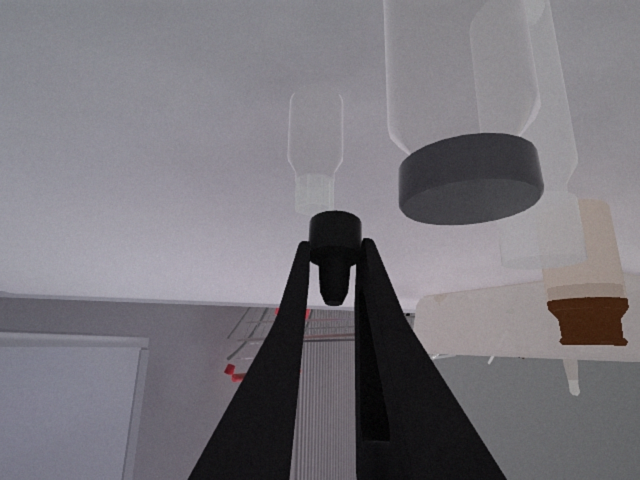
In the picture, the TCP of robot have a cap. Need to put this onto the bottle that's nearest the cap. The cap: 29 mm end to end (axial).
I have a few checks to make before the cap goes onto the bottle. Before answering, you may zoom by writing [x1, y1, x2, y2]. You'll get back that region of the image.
[260, 190, 410, 340]
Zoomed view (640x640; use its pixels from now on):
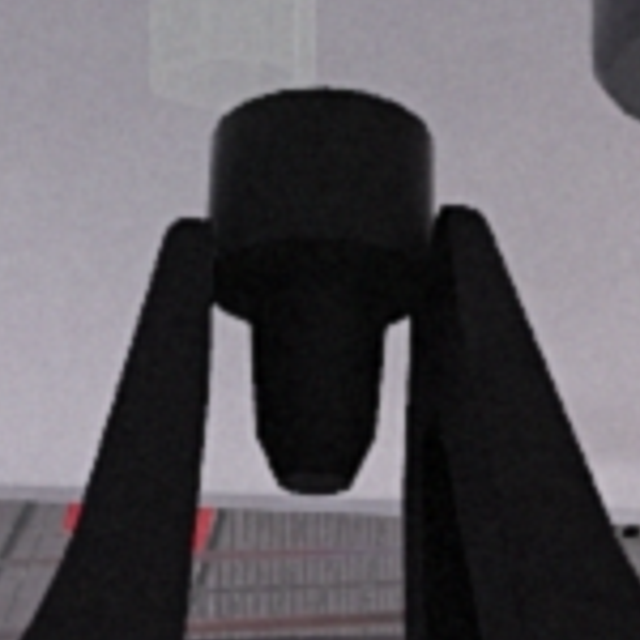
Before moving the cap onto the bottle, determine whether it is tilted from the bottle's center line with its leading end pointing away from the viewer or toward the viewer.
away
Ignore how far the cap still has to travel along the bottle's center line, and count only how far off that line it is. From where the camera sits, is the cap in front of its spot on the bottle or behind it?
behind
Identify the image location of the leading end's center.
(321, 144)
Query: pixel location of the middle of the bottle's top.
(232, 83)
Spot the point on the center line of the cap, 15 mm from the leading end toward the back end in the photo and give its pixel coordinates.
(320, 311)
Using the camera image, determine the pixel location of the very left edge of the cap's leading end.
(210, 142)
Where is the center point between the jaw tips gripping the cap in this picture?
(317, 246)
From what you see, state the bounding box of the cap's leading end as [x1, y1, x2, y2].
[211, 86, 432, 196]
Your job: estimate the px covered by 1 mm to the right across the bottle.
12.4
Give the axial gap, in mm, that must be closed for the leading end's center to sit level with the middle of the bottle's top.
3.6 mm
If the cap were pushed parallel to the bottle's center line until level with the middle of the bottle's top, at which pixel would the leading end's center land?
(322, 103)
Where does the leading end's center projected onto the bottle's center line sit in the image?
(231, 126)
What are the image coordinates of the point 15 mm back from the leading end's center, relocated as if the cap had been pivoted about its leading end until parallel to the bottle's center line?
(320, 322)
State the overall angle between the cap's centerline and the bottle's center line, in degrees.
12
